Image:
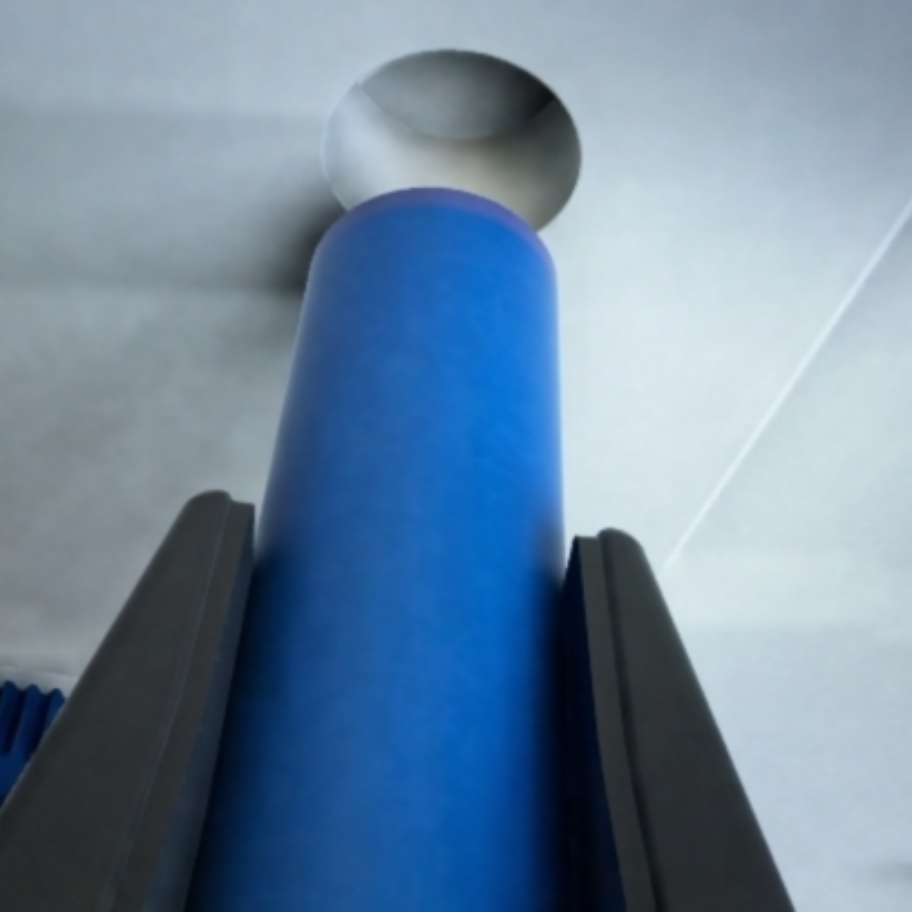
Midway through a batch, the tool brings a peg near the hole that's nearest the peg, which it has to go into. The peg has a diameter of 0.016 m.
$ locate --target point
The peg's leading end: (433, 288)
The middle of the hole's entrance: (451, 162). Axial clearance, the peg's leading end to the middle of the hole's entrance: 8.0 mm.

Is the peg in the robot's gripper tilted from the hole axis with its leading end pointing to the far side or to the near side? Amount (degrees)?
far side, 6°
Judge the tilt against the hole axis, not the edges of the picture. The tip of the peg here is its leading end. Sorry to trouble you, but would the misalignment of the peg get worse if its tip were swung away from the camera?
Yes
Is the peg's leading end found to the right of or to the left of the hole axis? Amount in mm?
left, 0.5 mm
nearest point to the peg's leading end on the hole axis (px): (445, 243)
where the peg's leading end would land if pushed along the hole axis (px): (440, 207)
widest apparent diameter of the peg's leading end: 248 px
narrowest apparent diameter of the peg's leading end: 197 px
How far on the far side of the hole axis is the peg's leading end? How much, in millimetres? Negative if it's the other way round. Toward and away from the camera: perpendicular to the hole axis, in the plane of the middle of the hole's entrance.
+3.9
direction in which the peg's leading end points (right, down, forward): [0.06, -0.69, 0.72]
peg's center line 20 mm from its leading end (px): (413, 518)
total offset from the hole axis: 3.9 mm
